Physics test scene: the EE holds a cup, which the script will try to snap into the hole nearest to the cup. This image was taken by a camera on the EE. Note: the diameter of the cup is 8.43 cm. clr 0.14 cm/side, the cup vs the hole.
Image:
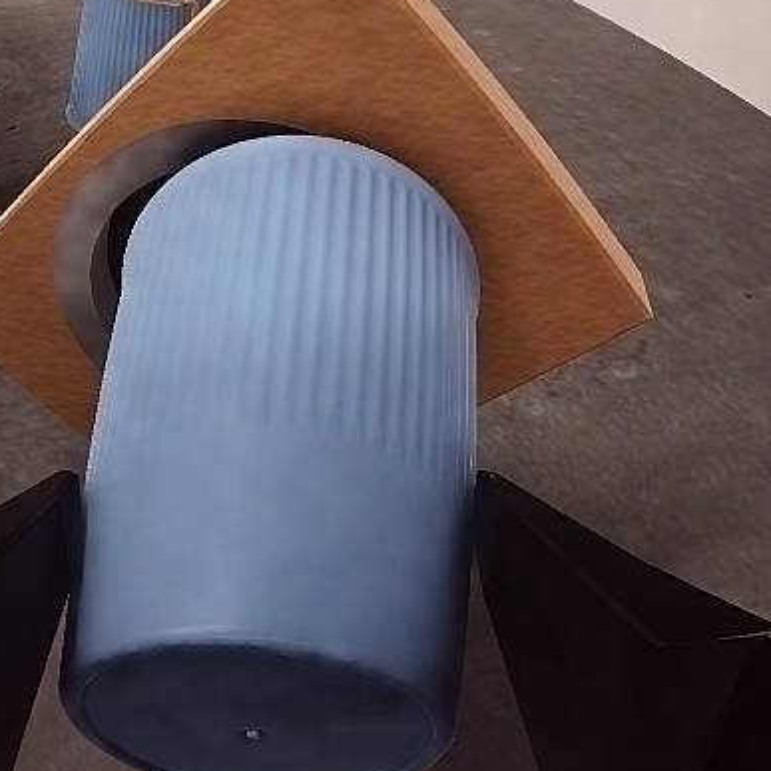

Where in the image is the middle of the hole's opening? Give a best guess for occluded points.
(251, 313)
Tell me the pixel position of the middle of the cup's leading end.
(299, 299)
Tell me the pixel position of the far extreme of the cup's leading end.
(263, 424)
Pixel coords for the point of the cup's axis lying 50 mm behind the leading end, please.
(283, 453)
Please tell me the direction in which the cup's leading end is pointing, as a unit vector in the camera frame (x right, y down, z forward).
[0.08, -0.59, 0.80]
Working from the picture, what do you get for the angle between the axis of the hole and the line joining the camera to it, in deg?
42 degrees
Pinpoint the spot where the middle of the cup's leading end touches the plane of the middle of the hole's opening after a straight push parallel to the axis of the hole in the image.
(304, 278)
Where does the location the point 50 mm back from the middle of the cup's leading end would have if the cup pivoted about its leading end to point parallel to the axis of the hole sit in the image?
(259, 464)
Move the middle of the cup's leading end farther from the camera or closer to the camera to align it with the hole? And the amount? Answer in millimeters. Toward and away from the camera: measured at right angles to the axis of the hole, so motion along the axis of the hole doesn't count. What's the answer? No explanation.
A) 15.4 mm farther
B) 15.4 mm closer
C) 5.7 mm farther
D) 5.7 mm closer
A
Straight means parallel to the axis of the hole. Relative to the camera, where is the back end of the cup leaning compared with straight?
Toward the camera
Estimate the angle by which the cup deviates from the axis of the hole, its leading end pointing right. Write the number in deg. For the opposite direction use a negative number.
-4
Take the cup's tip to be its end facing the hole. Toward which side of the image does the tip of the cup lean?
Left
